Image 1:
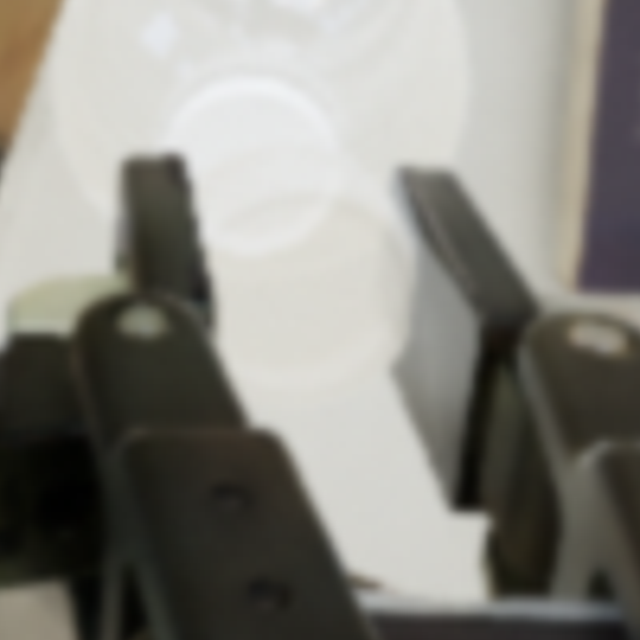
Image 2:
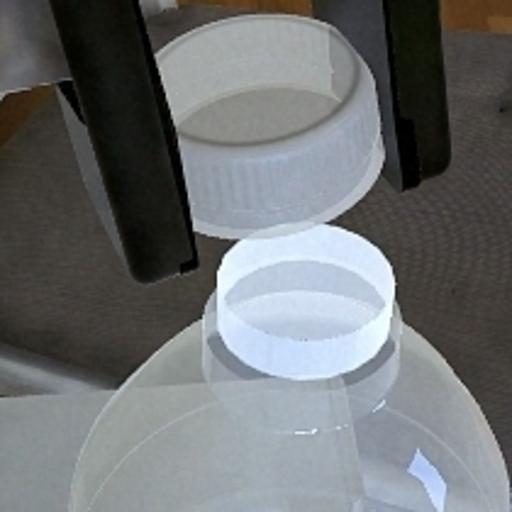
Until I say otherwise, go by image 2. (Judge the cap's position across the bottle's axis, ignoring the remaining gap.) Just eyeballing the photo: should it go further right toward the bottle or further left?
It should go further right.
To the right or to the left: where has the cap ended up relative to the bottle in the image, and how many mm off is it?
To the left, 6 mm
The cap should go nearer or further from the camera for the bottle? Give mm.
Nearer, 1 mm.
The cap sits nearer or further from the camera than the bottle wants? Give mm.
Further, 1 mm.
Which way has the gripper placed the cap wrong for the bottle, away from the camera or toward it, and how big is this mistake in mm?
Away from the camera, 1 mm.
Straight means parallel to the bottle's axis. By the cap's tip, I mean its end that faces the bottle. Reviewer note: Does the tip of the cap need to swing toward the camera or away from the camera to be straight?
The tip needs to swing 5° toward the camera.
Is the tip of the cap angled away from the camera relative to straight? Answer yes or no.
yes
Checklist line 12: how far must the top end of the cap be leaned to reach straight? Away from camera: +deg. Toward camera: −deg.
5°
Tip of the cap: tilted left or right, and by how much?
Right by 8°
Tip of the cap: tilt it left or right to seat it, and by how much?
Left by 8°
